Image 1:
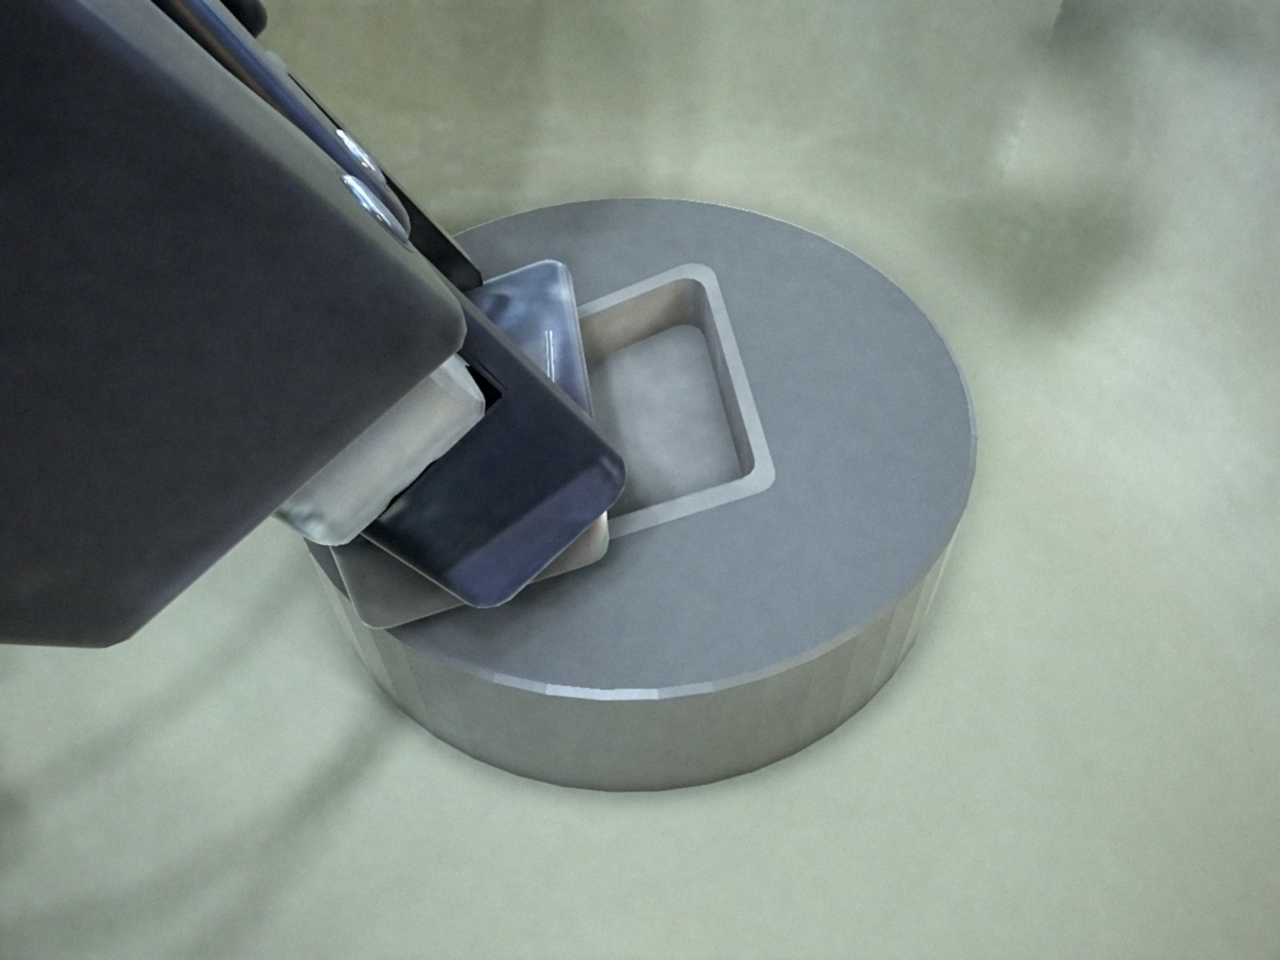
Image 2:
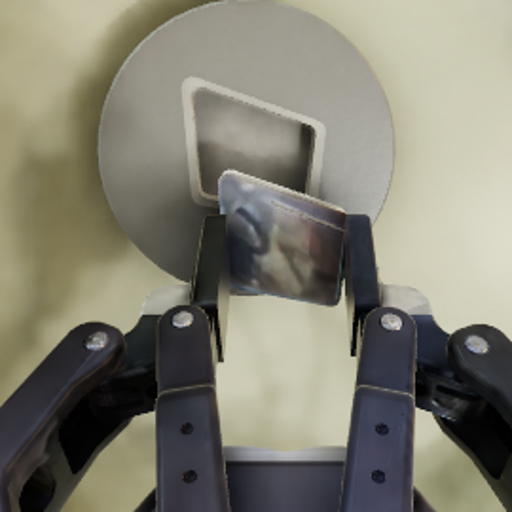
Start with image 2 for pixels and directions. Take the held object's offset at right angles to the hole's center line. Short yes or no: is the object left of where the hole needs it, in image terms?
No

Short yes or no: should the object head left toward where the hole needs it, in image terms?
Yes

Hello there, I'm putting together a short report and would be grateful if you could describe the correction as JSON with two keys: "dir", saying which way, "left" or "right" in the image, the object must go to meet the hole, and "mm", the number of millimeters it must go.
{"dir": "left", "mm": 9.1}

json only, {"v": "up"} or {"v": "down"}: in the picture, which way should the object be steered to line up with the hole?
{"v": "up"}

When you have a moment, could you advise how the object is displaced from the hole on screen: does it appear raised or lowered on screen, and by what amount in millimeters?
Lowered, 25.5 mm

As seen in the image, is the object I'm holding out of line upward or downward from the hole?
downward

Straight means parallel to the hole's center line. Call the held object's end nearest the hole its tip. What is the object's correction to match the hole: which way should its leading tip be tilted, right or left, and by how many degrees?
Left, 3 degrees

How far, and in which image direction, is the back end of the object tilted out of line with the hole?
3° to the left
